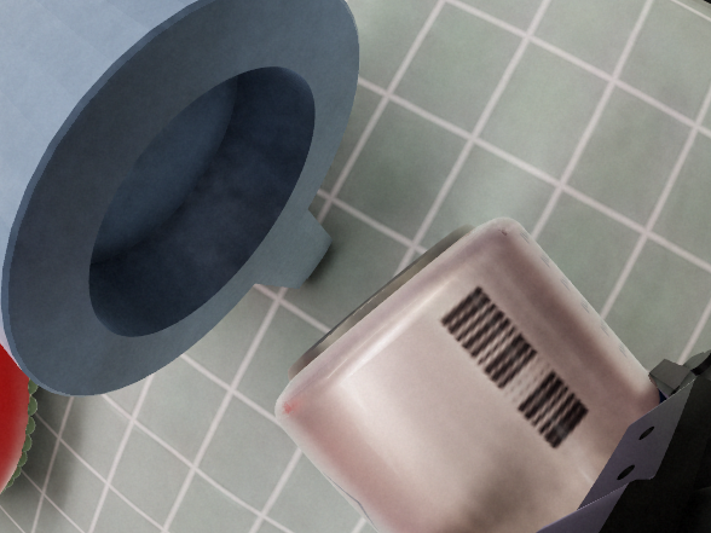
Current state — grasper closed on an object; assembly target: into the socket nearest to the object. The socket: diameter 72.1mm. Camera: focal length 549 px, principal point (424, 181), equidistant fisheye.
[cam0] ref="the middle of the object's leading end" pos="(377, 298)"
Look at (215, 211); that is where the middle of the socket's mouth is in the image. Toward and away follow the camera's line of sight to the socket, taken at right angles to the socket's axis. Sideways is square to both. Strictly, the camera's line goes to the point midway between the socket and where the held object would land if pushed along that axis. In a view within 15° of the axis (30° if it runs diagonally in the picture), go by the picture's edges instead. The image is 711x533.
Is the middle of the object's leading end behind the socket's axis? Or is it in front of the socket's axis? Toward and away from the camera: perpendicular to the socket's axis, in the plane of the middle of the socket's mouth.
behind
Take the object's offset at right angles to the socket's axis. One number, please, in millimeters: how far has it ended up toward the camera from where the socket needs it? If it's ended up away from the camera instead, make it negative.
-3.9 mm
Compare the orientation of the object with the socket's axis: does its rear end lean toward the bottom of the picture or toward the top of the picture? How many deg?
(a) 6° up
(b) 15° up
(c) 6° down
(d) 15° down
d
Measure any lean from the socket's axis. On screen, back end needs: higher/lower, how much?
Higher, 15°
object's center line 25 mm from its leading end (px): (453, 386)
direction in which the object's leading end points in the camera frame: [-0.65, -0.75, 0.15]
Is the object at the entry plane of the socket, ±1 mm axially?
no
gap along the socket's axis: 40.8 mm
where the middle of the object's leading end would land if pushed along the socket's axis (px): (236, 195)
